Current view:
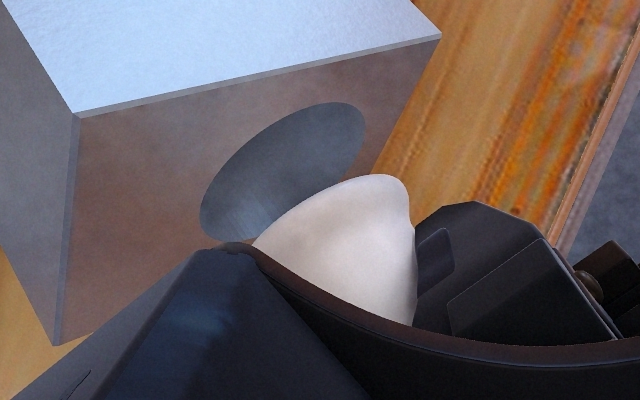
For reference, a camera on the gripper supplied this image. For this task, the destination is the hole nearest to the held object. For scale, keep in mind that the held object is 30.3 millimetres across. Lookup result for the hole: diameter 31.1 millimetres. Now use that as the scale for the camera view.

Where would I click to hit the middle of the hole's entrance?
(285, 176)
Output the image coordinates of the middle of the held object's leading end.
(320, 229)
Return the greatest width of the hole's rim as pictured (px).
197
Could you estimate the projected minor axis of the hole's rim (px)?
90
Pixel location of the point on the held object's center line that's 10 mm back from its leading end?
(351, 280)
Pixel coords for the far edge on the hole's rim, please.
(309, 208)
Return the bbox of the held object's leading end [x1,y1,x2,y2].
[236, 170, 400, 282]
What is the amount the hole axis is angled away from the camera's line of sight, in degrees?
63
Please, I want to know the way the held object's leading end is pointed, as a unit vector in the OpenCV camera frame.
[-0.49, -0.79, 0.38]
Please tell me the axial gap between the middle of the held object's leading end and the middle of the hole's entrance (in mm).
8
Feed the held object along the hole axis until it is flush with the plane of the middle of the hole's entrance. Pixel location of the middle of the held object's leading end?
(293, 193)
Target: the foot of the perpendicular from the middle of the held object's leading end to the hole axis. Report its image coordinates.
(314, 213)
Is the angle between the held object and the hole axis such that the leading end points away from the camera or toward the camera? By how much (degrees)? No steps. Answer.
2° toward
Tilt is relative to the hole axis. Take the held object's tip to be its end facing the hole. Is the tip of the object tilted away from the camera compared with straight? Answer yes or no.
no
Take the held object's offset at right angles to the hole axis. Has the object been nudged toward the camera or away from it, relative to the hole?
Away from it
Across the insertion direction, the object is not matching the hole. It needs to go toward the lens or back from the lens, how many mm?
Toward the lens, 7 mm.
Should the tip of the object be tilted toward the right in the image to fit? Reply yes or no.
no
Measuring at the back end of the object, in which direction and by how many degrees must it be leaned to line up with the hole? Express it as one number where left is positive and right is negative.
-5°
